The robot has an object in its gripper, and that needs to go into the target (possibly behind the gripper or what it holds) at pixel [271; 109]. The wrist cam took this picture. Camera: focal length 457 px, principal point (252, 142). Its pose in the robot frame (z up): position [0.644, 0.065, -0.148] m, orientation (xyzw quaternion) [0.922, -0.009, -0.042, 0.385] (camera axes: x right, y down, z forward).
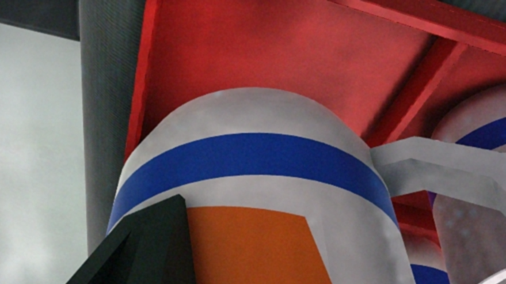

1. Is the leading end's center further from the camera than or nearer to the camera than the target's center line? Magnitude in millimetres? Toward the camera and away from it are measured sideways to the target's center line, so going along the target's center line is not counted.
Nearer, 10.6 mm
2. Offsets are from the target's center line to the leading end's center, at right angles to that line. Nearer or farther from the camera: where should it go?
farther
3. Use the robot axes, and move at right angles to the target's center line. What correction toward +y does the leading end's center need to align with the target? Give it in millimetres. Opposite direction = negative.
-10.9
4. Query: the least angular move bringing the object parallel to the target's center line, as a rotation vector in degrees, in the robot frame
[0, -5, 0]
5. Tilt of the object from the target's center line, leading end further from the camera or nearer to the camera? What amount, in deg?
Further, 1°
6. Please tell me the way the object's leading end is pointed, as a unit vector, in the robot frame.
[-0.09, 0.00, -1.00]
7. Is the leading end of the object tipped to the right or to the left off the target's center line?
Left
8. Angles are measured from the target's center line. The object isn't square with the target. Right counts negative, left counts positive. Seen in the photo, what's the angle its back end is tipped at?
-5°
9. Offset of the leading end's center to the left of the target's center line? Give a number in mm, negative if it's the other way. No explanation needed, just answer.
4.0
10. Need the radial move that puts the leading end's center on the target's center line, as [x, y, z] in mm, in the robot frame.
[3.0, -10.9, 0.0]
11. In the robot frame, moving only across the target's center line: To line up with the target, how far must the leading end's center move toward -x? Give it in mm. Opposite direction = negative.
-3.0
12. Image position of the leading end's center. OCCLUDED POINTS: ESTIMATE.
(251, 169)
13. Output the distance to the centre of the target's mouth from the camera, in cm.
13.7 cm
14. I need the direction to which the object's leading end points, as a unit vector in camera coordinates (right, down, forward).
[-0.02, -0.71, 0.71]
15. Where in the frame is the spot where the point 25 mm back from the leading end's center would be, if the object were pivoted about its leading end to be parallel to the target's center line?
(241, 267)
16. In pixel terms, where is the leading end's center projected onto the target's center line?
(265, 198)
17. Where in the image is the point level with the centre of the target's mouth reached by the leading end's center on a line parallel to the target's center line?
(259, 79)
